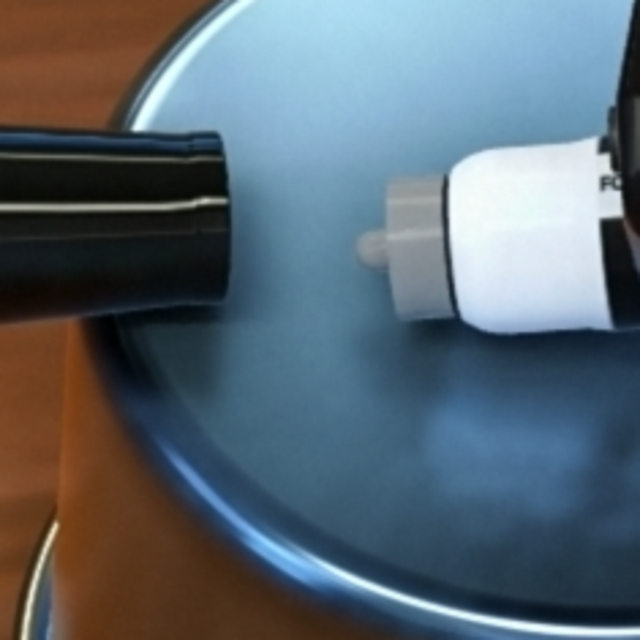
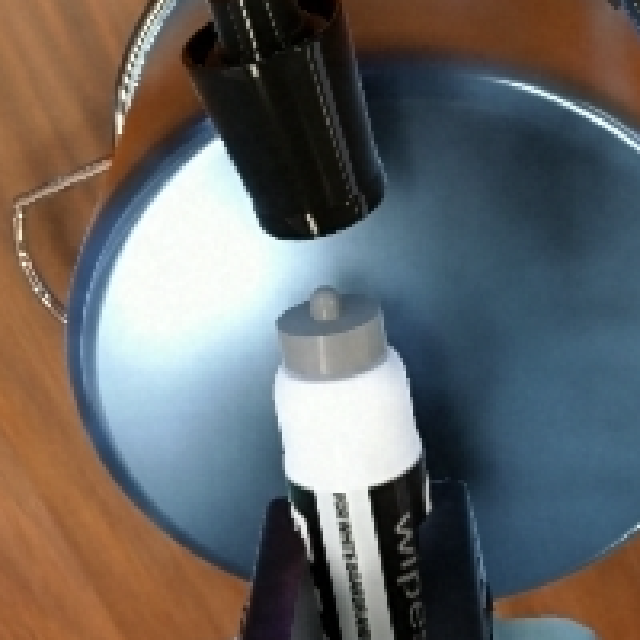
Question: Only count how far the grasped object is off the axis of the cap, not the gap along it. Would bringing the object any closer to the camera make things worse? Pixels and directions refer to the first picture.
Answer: Yes
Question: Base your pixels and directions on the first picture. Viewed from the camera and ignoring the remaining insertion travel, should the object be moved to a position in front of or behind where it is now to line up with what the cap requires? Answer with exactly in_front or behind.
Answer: behind
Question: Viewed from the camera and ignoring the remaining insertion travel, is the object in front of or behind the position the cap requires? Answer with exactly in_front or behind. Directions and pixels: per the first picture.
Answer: in_front
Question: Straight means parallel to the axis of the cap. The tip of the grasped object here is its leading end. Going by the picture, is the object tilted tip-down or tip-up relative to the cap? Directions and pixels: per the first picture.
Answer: tip-down
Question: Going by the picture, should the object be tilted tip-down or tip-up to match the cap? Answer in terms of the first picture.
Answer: tip-up
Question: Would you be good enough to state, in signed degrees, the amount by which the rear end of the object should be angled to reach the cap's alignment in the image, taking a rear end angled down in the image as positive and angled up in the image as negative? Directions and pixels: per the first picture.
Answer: +2°
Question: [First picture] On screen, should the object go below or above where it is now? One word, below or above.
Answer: above
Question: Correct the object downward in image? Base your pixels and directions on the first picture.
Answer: No
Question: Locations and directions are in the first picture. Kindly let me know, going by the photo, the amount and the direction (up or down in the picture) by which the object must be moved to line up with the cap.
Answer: Up, 3.6 mm
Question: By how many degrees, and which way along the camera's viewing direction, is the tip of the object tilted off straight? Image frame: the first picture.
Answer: 14° away from the camera
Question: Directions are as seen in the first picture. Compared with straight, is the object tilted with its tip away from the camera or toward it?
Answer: It's tilted with its tip away from the camera.
